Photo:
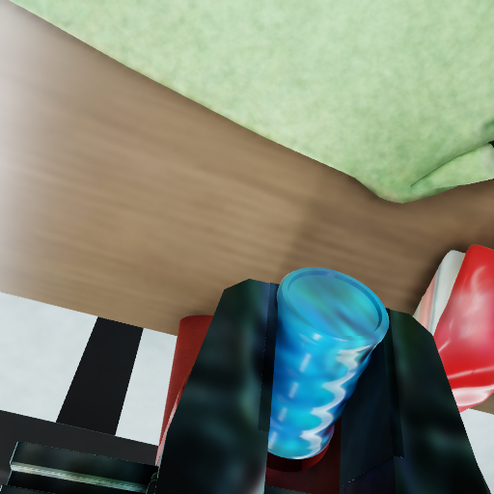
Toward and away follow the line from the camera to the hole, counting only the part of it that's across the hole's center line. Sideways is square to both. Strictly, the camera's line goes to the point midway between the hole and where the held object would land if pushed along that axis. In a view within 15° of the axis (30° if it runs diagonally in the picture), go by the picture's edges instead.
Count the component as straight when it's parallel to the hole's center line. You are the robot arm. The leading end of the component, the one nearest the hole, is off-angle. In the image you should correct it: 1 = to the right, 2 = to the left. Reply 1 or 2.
2
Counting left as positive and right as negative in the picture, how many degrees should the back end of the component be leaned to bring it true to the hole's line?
-6.8°
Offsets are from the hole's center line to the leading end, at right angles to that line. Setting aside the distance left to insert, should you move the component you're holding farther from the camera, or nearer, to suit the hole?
Farther
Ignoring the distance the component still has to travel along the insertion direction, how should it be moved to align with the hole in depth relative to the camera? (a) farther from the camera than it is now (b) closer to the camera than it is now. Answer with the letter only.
a
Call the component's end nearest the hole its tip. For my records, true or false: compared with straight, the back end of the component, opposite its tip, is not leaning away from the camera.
False
